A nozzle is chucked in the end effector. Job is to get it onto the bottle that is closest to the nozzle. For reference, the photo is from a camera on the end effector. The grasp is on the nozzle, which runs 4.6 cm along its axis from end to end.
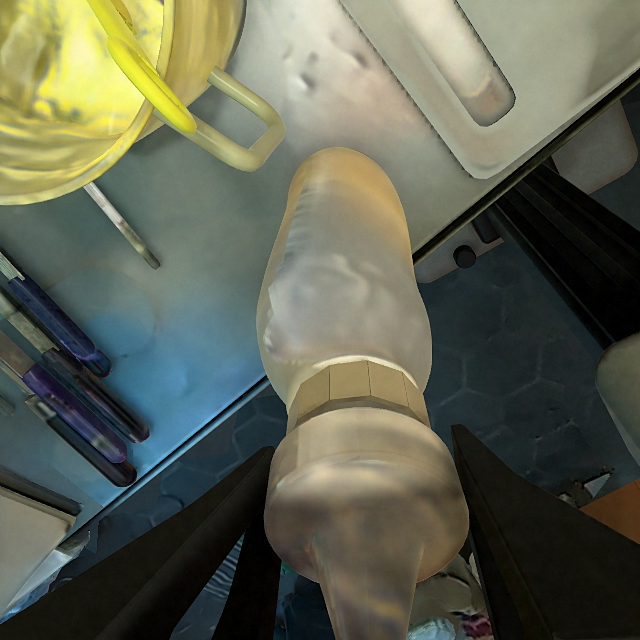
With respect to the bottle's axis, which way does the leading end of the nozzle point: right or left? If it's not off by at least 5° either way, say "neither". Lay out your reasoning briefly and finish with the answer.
Leading end at (361, 472)
30 mm back along its center line: (359, 594)
If it were straight, that would be at (368, 595)
The difference has a component of 9.3 px left
At about 5.28 px/mm, that's 9.3 / 5.28 = 1.8 mm
Its back end leans asin(1.8 / 30) = 3° that way, so its leading end points right
Final answer: neither
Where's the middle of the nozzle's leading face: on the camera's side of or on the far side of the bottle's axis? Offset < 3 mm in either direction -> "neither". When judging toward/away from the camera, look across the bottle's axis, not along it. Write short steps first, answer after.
Leading end at (361, 472), bottle at (359, 453)
Gap along the axis ≈ 10.1 mm
Pushed straight on, it lands at (359, 442)
Its miss has a component of 11.2 px towards the camera
Scale that way ≈ 2.79 px/mm
Offset = 11.2 / 2.79 = 4.0 mm
Final answer: camera's side
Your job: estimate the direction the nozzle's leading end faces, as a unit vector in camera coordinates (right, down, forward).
[0.08, -0.51, 0.86]
